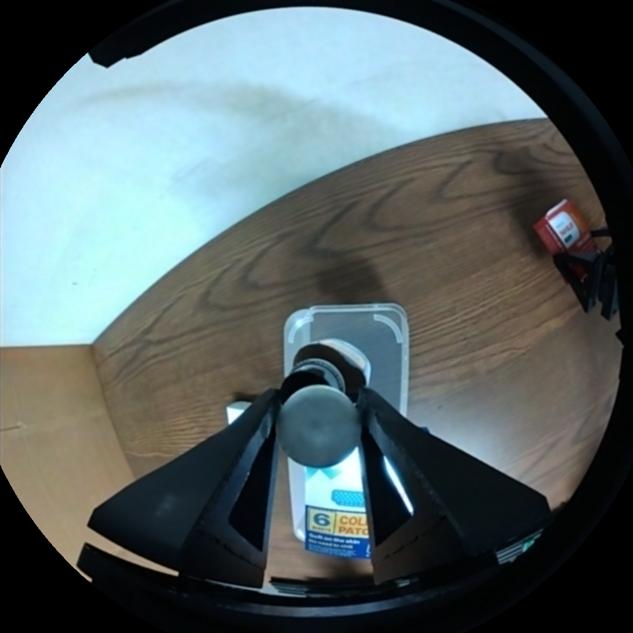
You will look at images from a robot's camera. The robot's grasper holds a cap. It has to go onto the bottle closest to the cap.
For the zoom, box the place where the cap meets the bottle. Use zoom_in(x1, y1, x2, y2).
zoom_in(250, 290, 430, 470)
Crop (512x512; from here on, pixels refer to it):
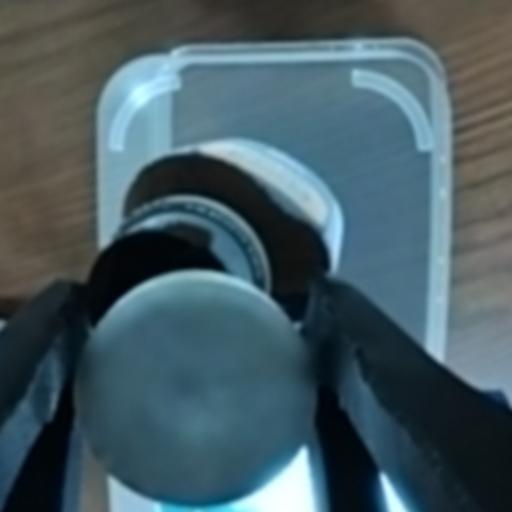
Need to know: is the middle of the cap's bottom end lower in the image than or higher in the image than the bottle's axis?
Lower
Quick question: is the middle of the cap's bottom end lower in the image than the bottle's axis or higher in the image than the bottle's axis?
Lower
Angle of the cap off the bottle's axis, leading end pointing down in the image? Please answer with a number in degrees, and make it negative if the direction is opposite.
11
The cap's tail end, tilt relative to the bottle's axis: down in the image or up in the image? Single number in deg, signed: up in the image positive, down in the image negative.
11
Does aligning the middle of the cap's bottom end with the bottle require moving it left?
Yes
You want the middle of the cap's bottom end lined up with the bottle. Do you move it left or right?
Left
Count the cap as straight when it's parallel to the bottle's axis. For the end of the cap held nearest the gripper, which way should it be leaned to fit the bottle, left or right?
left
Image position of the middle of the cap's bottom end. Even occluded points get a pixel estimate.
[195, 375]
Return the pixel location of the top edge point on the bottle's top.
[155, 227]
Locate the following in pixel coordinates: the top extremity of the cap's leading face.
[196, 270]
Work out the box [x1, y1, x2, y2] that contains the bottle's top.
[81, 228, 235, 380]
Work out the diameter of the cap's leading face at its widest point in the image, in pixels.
214 px
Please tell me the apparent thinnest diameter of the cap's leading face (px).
202 px
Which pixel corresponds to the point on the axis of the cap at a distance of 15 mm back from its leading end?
[195, 400]
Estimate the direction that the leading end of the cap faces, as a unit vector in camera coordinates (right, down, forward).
[0.01, 0.23, 0.97]
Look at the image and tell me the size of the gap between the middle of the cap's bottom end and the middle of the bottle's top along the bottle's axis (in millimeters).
9 mm
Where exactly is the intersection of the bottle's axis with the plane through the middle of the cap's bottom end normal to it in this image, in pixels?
[136, 324]
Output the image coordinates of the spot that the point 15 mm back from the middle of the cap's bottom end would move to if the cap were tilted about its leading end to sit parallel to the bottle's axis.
[164, 420]
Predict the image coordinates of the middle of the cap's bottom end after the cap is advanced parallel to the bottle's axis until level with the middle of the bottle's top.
[210, 353]
